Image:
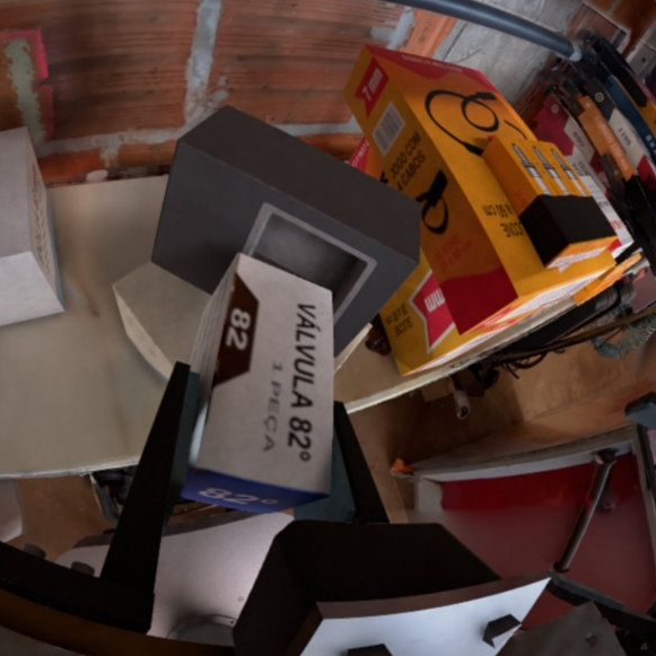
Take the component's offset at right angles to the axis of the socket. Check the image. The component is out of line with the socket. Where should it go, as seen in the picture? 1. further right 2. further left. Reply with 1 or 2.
1

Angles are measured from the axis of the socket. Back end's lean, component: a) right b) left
a

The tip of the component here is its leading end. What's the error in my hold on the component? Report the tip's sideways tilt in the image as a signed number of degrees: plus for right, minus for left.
-14°

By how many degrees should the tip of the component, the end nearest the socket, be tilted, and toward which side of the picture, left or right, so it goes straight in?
14° to the right

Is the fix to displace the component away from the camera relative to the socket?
No

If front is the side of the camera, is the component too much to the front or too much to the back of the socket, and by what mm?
Too much to the back, 4.3 mm.

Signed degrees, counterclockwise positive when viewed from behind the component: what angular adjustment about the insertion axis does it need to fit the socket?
+7

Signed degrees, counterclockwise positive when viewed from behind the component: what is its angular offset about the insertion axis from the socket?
-7

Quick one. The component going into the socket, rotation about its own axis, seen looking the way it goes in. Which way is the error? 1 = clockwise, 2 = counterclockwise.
1
